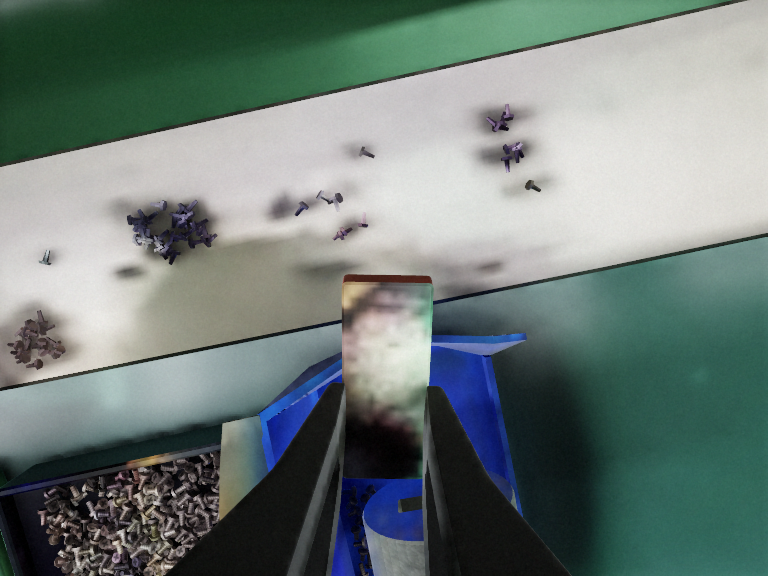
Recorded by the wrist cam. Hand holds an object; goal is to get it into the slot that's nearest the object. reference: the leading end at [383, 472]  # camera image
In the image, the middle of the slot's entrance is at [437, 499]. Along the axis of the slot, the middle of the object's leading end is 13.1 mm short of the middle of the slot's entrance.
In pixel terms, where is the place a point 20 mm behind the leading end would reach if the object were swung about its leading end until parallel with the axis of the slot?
[366, 389]

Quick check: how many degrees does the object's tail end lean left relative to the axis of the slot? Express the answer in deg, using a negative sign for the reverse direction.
-11

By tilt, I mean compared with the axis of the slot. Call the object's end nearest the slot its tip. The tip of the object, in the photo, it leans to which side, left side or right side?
left

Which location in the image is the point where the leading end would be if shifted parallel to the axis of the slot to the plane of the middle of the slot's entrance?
[393, 525]

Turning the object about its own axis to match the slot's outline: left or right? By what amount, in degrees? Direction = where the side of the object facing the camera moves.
0 deg

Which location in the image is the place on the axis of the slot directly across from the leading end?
[427, 449]

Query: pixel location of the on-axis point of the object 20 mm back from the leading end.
[385, 395]

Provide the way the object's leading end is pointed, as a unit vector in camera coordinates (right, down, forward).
[-0.02, 0.95, 0.33]

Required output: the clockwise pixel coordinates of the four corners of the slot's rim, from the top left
[397, 499], [474, 486], [478, 499], [398, 513]

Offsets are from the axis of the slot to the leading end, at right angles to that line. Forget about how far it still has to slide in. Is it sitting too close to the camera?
Yes

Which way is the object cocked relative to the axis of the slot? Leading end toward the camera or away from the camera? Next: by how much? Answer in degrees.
13 deg away

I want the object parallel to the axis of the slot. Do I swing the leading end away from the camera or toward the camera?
toward
